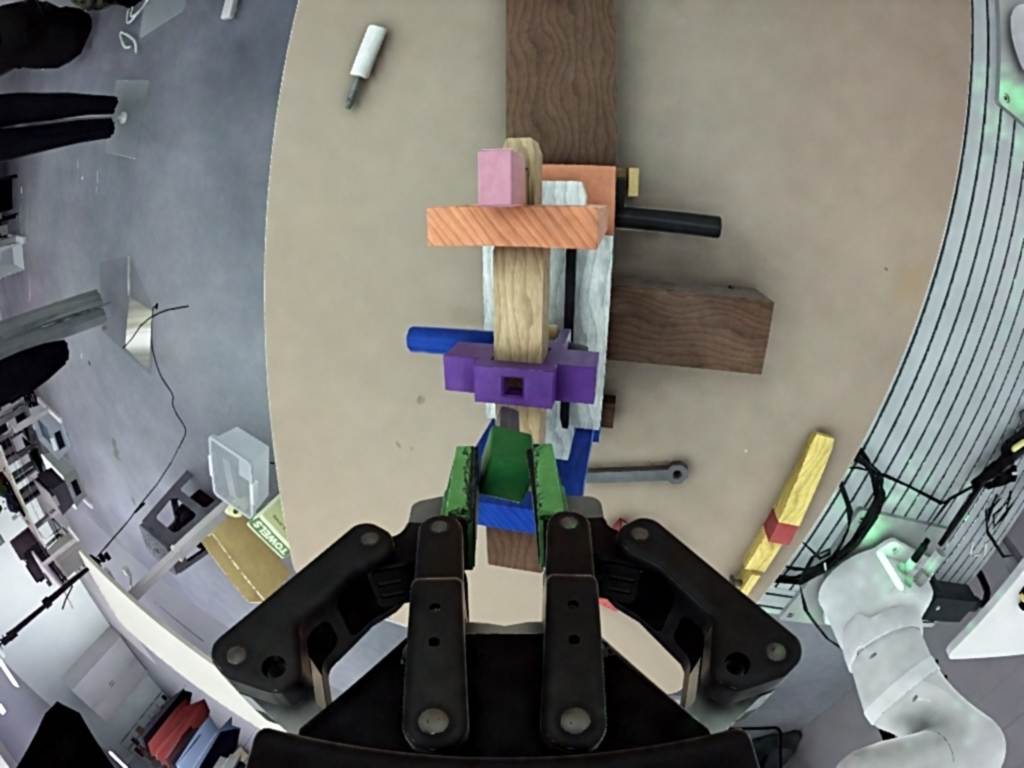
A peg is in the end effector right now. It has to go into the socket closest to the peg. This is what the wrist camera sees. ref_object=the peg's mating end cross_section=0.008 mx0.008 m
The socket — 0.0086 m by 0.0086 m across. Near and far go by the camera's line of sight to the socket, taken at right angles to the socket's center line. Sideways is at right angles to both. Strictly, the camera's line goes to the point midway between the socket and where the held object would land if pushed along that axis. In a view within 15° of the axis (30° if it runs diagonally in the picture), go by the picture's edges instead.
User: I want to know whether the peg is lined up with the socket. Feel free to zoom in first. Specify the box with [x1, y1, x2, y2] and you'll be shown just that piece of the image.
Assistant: [450, 340, 570, 460]
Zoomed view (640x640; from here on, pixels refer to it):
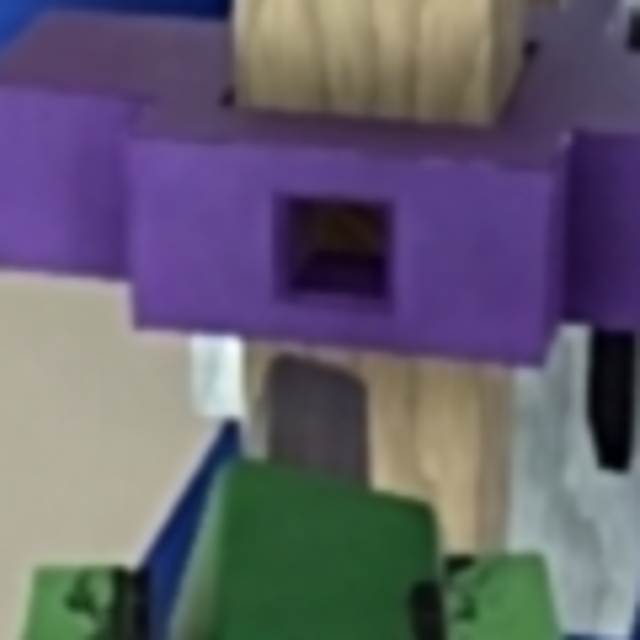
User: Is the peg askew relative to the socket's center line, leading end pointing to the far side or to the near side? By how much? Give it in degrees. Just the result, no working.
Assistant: 7° to the far side
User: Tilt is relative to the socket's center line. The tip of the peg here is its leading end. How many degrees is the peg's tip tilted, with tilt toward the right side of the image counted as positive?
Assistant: -12°
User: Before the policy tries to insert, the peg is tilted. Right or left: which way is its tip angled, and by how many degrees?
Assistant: Left, 12 degrees
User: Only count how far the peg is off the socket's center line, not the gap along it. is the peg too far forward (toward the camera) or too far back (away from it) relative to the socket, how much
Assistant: too far back, 6.9 mm
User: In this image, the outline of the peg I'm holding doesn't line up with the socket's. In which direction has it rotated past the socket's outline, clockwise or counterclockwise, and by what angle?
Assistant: Clockwise, 17°.
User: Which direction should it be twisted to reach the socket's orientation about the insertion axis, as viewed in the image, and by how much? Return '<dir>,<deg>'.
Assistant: counterclockwise,17
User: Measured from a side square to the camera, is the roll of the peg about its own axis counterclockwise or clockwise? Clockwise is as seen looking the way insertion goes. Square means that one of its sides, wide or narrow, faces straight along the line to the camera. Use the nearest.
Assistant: Clockwise
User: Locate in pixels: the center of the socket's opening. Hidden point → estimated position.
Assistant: [333, 252]
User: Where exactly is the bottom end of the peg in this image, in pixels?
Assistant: [305, 384]
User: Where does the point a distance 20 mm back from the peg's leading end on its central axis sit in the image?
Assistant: [304, 507]
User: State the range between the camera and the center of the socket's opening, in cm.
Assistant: 20.0 cm
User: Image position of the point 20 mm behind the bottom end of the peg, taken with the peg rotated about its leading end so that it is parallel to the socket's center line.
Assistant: [239, 504]
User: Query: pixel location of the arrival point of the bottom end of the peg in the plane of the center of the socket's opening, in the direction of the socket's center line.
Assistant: [332, 334]
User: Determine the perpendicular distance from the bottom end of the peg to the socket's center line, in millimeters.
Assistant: 7.6
